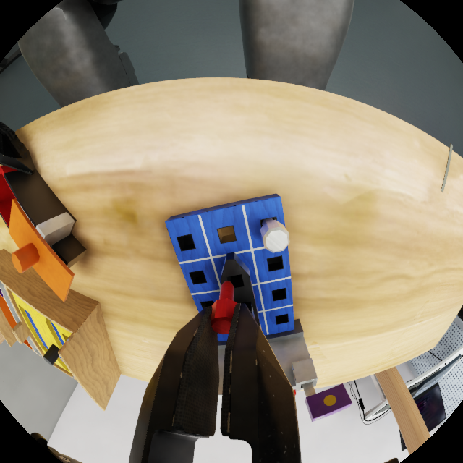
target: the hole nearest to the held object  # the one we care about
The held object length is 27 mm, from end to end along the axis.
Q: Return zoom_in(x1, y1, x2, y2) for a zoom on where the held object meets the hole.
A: zoom_in(170, 260, 270, 360)
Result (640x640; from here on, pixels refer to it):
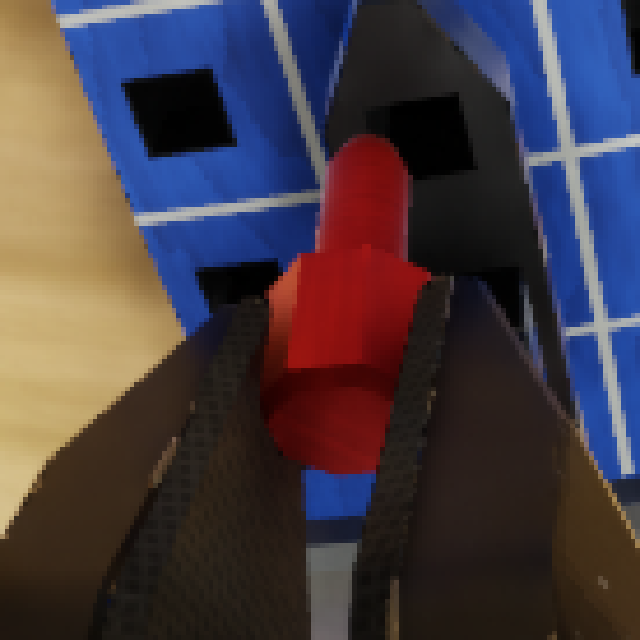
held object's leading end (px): (369, 153)
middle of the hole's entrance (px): (420, 140)
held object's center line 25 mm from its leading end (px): (347, 408)
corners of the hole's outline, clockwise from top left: (361, 108), (458, 92), (477, 169), (383, 185)
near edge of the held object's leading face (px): (370, 127)
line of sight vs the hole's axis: 34 deg
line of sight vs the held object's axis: 41 deg
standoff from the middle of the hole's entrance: 2.9 mm
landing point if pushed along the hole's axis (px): (370, 132)
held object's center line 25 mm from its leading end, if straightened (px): (350, 383)

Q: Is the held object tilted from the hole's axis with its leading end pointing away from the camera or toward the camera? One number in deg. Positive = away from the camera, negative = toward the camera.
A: -6

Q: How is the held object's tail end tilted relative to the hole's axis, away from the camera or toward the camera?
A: away
